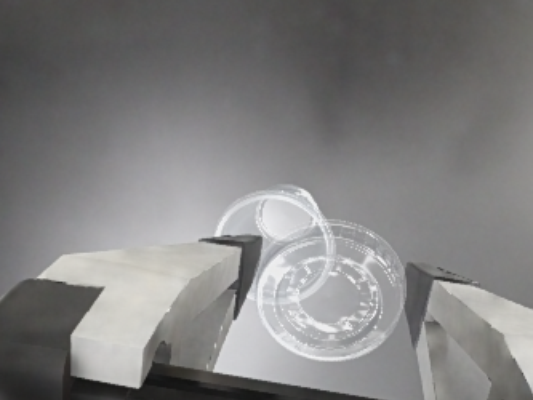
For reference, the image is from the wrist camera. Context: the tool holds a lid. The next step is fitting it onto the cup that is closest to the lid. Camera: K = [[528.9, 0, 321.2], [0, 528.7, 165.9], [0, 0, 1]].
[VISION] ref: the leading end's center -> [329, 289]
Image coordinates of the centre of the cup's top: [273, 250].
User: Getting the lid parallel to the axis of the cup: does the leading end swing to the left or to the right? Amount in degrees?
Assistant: right, 2°

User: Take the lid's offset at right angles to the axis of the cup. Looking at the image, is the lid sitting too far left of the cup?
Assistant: No

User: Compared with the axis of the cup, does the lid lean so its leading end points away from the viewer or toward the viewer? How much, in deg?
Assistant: toward, 4°

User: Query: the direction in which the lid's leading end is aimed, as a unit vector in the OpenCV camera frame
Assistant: [0.06, -0.34, 0.94]

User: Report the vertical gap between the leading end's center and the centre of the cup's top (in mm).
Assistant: 22.2 mm

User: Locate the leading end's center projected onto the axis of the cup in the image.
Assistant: [261, 280]

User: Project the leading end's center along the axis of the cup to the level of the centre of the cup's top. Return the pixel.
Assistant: [332, 257]
